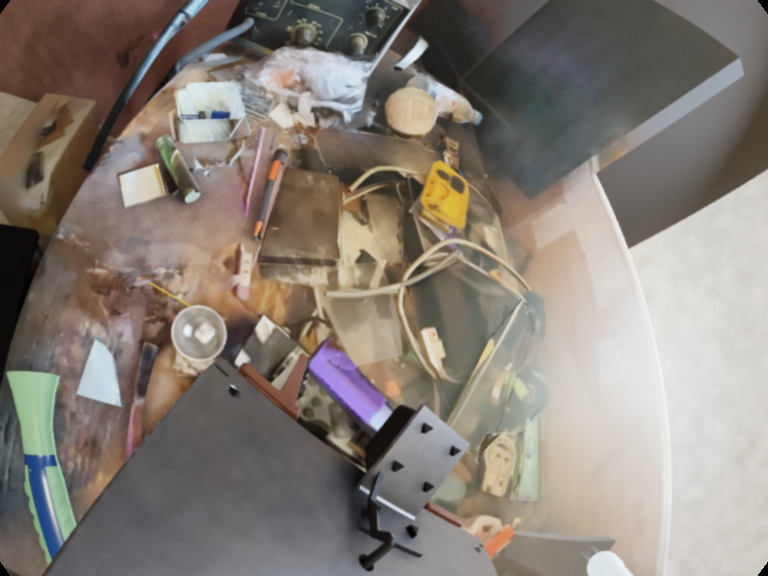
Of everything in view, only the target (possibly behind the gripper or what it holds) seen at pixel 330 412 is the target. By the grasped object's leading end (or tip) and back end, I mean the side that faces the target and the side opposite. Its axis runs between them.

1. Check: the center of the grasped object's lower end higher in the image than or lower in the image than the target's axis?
higher
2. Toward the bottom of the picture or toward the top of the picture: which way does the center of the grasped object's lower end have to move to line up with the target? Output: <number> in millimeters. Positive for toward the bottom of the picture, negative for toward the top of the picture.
10.4
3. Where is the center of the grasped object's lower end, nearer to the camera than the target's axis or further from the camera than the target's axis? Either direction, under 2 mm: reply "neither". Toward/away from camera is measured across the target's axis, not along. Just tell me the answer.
further
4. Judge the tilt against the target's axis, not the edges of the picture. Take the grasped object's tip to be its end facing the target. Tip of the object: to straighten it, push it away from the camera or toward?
Away
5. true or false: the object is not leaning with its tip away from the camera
true
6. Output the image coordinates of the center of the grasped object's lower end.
[349, 393]
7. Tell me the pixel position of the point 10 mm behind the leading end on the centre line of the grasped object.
[358, 391]
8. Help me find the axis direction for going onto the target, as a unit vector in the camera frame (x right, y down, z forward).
[-0.54, 0.37, 0.75]
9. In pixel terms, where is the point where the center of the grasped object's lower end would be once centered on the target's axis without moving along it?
[346, 410]
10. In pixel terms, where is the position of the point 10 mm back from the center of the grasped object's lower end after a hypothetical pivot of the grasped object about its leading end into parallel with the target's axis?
[357, 391]
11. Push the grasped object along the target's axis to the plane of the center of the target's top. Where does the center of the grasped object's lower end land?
[333, 396]
